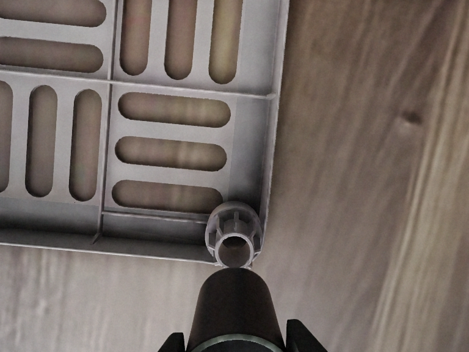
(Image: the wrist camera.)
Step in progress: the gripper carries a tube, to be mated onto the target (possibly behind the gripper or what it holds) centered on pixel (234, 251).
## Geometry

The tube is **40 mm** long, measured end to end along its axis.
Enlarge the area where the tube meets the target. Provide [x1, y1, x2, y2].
[110, 132, 330, 352]
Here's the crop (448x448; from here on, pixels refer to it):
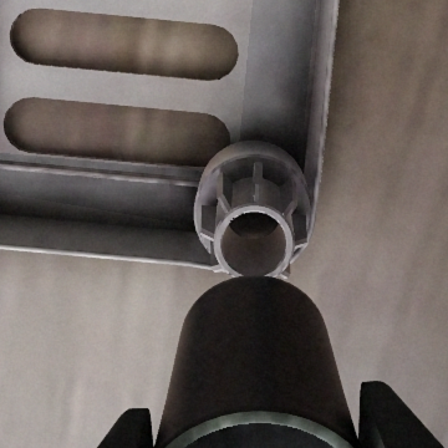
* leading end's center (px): (253, 338)
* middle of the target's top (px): (253, 243)
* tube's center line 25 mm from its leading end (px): (256, 439)
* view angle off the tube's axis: 29°
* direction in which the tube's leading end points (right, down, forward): [-0.01, -0.22, 0.98]
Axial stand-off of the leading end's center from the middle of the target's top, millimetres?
Unclear when looking along the axis: probably 7 to 23 mm. A look from the side would help.
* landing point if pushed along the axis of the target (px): (252, 299)
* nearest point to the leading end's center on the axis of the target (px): (254, 275)
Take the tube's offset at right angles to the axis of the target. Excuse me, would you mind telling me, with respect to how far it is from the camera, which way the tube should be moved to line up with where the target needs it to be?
Nearer the camera
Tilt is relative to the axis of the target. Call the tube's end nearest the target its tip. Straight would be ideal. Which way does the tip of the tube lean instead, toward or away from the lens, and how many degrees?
Toward the lens, 8°
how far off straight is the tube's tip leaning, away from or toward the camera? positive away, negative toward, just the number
-8°
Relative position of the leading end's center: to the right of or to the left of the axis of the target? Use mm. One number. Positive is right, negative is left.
-0.4
